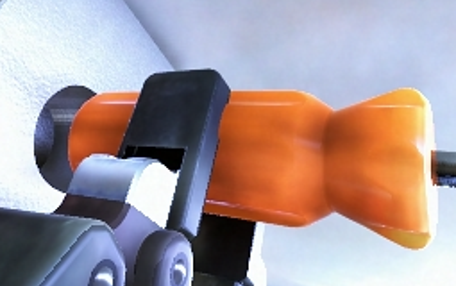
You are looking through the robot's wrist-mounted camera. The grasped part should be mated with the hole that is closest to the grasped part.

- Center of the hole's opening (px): (76, 138)
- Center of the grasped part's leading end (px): (98, 141)
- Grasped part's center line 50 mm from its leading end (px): (250, 153)
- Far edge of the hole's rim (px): (111, 140)
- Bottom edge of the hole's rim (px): (71, 193)
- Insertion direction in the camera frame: [-0.81, 0.06, 0.58]
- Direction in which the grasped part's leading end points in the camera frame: [-0.81, 0.05, 0.58]
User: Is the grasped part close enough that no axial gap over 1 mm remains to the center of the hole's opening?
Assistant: No
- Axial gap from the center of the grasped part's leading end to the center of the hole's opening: 3 mm
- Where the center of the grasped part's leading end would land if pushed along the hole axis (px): (91, 141)
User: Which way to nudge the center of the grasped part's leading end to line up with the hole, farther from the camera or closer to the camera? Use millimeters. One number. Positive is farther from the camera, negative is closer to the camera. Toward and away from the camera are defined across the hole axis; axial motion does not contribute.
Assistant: -6
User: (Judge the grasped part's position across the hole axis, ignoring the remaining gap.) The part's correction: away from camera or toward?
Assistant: Toward the camera.
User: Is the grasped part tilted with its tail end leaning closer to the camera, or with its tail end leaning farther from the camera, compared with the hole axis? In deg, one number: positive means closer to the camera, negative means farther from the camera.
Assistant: 0
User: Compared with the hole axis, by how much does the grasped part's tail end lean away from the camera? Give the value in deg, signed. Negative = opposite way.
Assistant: 0
